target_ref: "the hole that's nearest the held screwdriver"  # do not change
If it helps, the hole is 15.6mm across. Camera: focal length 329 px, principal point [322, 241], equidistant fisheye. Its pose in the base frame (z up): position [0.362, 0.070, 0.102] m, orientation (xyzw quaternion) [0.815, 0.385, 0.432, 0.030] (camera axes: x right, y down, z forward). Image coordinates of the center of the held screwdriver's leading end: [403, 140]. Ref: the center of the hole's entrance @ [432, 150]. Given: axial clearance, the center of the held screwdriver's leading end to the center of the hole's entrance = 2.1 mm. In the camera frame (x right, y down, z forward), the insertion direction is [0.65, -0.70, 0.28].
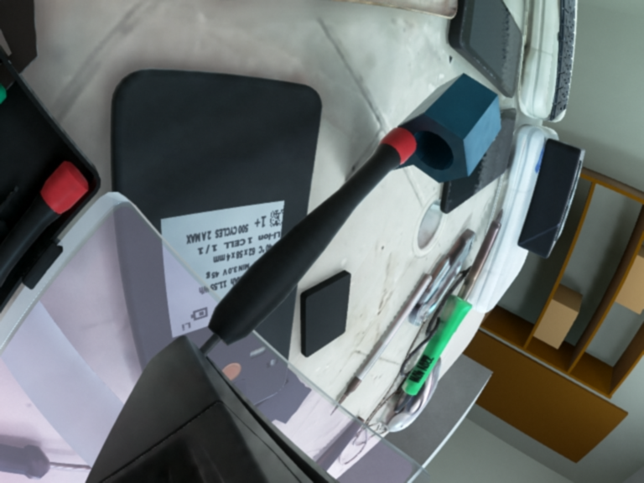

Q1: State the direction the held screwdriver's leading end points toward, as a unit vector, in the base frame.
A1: [0.15, 0.98, -0.14]

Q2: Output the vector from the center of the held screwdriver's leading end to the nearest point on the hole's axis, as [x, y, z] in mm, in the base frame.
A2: [3.2, 0.0, 9.6]

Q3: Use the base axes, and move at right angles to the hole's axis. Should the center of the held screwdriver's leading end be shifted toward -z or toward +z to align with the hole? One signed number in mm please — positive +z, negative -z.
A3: 9.6

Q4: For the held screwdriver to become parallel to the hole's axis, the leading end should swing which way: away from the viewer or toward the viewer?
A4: toward

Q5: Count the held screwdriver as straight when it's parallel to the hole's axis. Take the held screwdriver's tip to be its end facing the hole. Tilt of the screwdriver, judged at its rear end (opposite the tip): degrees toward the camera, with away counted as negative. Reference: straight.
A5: 12°

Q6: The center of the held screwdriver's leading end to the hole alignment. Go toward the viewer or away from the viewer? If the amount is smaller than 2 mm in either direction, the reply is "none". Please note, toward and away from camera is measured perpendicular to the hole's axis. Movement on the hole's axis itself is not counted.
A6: toward

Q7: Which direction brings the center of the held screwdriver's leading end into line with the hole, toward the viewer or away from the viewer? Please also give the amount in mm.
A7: 3.7 mm toward

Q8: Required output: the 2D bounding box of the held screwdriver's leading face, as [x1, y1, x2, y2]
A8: [389, 126, 417, 153]

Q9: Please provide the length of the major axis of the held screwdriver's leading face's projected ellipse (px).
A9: 32

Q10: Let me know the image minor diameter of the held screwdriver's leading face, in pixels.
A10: 24

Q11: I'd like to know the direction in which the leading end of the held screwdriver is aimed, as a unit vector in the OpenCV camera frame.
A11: [0.59, -0.65, 0.47]

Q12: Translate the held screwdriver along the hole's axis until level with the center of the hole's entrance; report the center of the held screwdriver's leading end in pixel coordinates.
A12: [406, 136]

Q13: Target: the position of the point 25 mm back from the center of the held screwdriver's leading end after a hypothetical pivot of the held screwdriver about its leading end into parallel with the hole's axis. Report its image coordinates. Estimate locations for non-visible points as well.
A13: [357, 187]

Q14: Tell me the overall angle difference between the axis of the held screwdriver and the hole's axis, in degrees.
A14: 12
